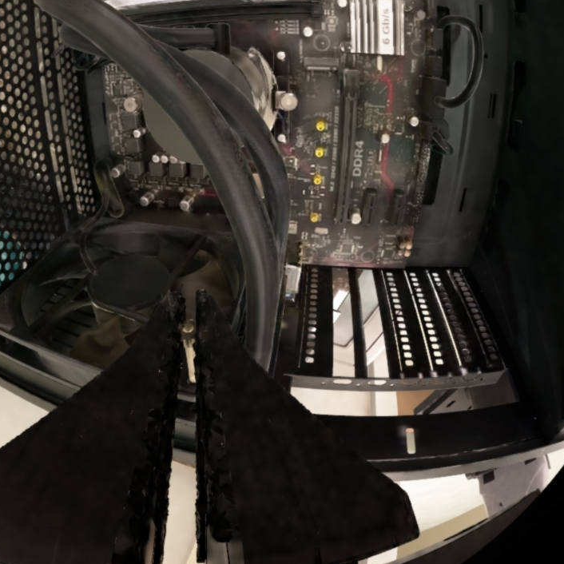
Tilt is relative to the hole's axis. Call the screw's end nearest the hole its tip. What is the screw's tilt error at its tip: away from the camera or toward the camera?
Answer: The tip is off by 10.8° away from the camera.
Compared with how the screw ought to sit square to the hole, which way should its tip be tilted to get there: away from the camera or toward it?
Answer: Toward it
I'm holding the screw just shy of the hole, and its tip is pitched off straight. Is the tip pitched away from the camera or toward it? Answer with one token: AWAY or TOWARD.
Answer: AWAY
